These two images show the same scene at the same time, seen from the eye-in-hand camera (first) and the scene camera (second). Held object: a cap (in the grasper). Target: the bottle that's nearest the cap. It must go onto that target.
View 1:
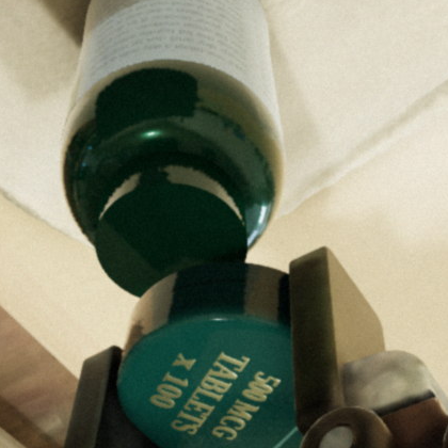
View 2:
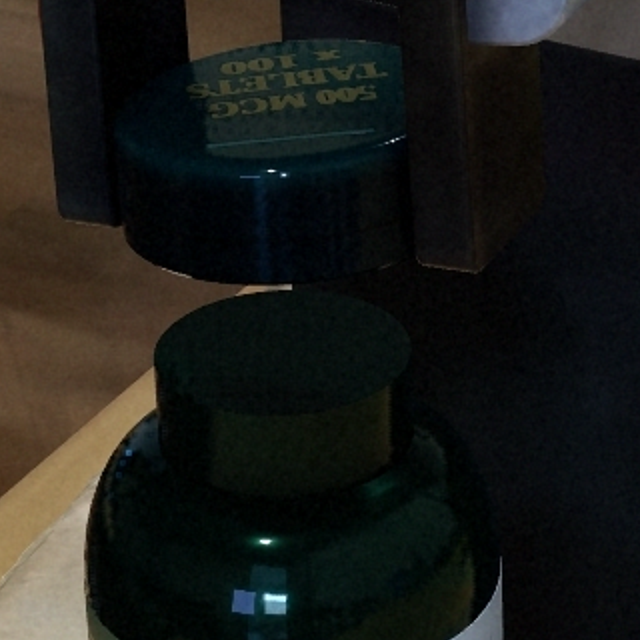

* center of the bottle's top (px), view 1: (172, 247)
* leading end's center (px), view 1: (236, 344)
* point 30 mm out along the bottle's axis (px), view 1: (169, 354)
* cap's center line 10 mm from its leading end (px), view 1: (233, 385)
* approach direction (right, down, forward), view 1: [-0.07, -0.70, 0.71]
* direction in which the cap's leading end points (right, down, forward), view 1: [0.03, -0.71, 0.71]
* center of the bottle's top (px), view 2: (282, 350)
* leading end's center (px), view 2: (299, 215)
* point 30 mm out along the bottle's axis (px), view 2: (271, 121)
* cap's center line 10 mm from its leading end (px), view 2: (291, 132)
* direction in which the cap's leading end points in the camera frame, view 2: [0.09, 0.91, 0.39]
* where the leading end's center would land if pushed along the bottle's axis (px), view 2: (307, 401)
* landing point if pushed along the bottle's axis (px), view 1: (231, 261)

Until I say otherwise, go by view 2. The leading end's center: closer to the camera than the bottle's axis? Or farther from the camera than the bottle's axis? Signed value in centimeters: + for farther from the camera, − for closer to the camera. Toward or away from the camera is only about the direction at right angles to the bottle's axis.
-1.22

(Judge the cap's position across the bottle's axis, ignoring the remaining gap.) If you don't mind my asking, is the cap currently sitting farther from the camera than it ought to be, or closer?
closer

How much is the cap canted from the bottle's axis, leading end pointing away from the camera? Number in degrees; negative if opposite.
-5

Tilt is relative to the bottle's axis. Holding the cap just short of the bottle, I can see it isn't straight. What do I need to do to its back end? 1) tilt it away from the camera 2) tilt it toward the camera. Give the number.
2

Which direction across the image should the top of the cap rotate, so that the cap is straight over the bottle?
Right

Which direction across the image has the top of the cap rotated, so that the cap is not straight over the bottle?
Left

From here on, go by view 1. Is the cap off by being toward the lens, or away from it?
Away from the lens, 3.7 mm.

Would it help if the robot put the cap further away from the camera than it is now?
No
